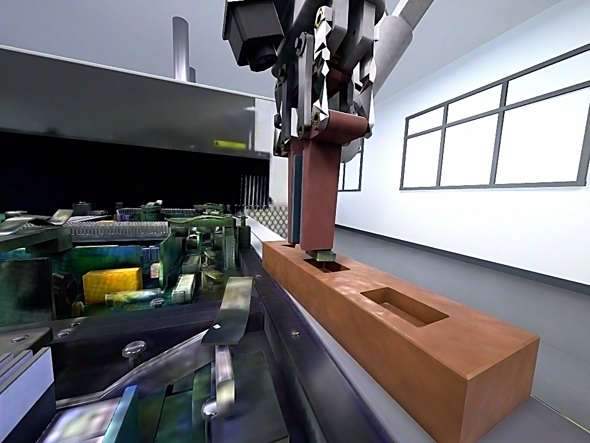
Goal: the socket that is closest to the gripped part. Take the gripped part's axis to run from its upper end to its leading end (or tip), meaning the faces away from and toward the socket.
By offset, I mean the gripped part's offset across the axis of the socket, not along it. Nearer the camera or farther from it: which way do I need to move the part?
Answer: Nearer the camera.

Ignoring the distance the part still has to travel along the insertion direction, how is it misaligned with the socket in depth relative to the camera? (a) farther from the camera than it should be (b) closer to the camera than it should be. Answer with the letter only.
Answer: a

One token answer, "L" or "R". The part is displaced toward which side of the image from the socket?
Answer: L

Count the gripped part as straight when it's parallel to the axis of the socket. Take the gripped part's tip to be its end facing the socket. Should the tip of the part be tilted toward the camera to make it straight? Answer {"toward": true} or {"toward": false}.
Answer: {"toward": false}

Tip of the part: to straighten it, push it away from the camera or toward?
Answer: Away

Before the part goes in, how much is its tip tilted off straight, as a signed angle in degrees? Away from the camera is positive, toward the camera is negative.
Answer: -3°
